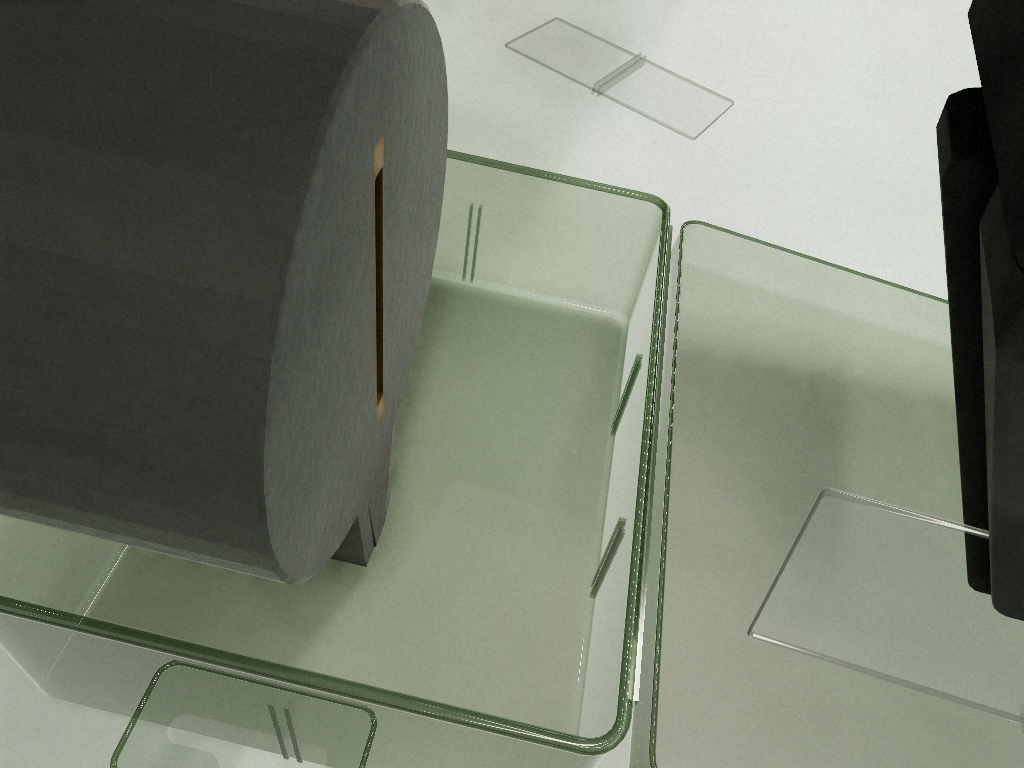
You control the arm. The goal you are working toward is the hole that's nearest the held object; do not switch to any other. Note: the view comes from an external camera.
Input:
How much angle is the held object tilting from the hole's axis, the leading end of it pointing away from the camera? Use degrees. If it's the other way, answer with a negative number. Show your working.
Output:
If it were straight, the held object would be seen about 110° from end-on
It's seen about 99° from end-on
Its rear end leans 110 - 99 = 11° towards the camera, so its leading end points away from the camera
Final answer: 11
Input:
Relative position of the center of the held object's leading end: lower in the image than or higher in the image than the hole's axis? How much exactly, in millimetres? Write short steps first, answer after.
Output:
Leading end at (779, 570), hole at (379, 303)
Gap along the axis ≈ 80.5 mm
Pushed straight in, it lands at (353, 471)
Its miss has a component of 168.6 px down in the image
Scale that way ≈ 5.56 px/mm
Offset = 168.6 / 5.56 = 30.3 mm
Final answer: Lower, 30.3 mm
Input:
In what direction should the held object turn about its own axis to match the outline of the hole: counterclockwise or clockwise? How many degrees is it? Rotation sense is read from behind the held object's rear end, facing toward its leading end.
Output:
Counterclockwise, 1 degree
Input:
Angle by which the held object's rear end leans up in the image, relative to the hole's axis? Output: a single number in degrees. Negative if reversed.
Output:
-2
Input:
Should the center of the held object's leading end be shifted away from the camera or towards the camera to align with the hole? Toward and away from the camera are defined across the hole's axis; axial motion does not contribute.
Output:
Towards
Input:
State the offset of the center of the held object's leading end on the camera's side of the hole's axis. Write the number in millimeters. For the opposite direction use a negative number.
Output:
-11.3
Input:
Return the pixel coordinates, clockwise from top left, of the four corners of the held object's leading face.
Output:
(822, 484), (822, 492), (745, 637), (746, 630)
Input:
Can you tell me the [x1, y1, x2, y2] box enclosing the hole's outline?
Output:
[374, 166, 382, 408]
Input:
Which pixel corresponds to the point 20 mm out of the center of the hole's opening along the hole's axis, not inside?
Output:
(491, 329)
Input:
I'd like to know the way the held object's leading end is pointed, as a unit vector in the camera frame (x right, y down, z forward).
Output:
[-0.94, -0.25, 0.22]
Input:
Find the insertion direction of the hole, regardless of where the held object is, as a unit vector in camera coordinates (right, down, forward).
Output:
[-0.97, -0.22, 0.03]
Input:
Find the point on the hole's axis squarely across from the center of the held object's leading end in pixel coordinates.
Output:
(837, 407)
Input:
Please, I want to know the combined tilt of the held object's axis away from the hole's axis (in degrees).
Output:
11 degrees
